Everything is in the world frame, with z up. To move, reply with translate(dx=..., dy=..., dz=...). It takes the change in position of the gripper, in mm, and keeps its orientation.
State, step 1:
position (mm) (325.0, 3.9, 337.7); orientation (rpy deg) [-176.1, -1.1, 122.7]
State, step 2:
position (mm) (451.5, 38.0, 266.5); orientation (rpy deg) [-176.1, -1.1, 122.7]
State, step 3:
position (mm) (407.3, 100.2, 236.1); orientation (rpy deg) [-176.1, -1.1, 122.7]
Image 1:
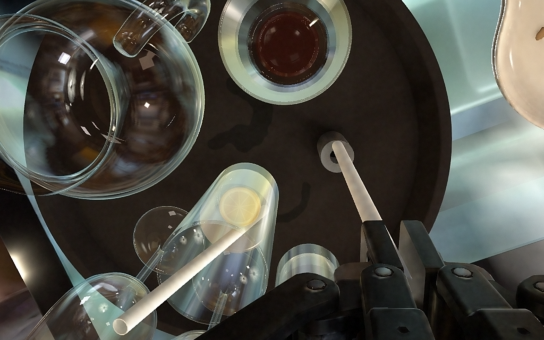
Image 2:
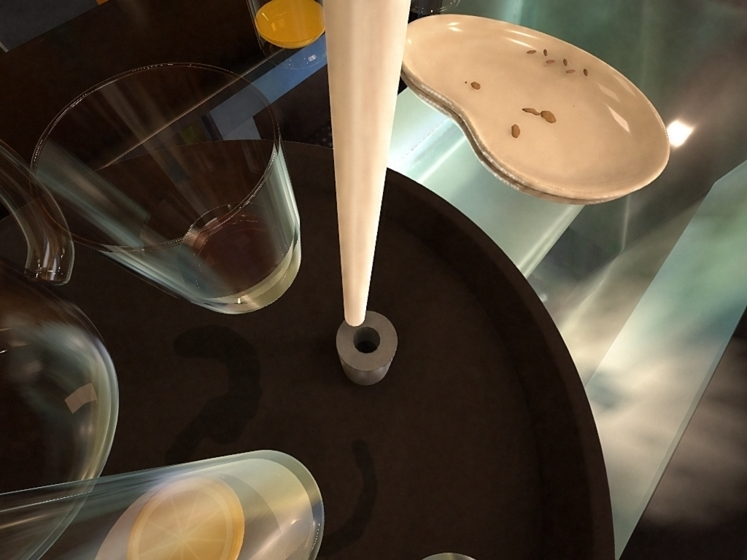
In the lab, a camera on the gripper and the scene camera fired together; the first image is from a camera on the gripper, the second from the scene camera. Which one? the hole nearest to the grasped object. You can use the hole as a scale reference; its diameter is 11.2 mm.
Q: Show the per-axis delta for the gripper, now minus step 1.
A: (82.3, 96.3, -101.6)

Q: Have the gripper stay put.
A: translate(dx=0.0, dy=0.0, dz=0.0)
